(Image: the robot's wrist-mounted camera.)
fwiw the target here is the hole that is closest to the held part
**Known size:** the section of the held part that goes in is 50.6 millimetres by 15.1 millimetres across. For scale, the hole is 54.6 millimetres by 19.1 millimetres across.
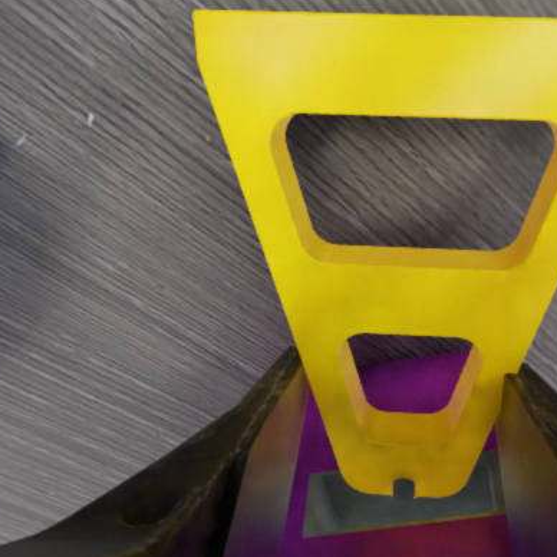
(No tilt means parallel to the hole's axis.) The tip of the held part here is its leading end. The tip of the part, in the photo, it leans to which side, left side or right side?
left

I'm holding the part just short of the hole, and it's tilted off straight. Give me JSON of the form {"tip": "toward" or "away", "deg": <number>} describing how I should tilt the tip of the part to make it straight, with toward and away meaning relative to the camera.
{"tip": "away", "deg": 10.9}

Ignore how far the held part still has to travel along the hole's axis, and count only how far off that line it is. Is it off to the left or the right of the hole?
right

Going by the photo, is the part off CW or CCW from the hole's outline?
It's off 2.8° CW.

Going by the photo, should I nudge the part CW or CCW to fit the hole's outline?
Nudge it 2.8° CCW.
